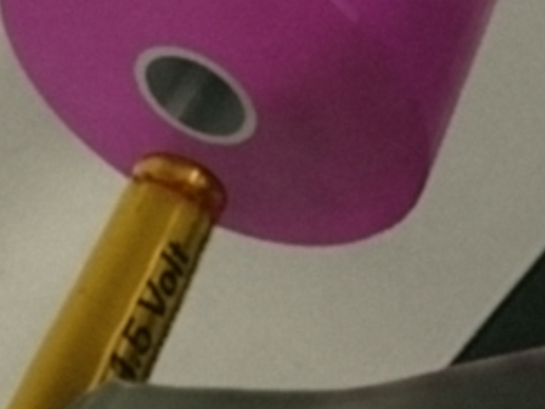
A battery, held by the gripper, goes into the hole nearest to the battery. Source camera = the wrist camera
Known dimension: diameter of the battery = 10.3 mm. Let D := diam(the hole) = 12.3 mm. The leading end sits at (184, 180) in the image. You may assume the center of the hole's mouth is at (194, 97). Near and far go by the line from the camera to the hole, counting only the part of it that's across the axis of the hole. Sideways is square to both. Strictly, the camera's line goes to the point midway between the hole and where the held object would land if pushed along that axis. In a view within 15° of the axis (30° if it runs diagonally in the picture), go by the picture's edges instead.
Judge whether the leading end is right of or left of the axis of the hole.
Right

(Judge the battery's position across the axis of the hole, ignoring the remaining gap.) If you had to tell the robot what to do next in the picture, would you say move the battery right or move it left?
I'd say move it left.

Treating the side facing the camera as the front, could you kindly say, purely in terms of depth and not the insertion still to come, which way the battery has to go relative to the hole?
Toward the front

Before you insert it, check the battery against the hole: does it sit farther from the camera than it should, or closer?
Farther

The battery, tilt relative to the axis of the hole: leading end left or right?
Left

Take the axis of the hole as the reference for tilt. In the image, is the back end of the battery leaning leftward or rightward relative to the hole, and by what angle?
Rightward, 5°

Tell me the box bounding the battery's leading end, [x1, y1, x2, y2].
[139, 148, 230, 209]

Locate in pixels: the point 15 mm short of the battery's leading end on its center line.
(120, 310)

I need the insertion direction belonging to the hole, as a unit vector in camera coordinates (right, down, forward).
[0.43, -0.64, 0.63]

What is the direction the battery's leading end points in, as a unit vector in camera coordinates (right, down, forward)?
[0.35, -0.68, 0.64]

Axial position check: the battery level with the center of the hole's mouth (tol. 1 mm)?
No

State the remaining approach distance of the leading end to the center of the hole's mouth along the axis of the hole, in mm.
8 mm

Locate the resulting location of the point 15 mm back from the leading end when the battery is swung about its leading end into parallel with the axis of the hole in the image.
(108, 303)

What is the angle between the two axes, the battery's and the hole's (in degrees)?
5
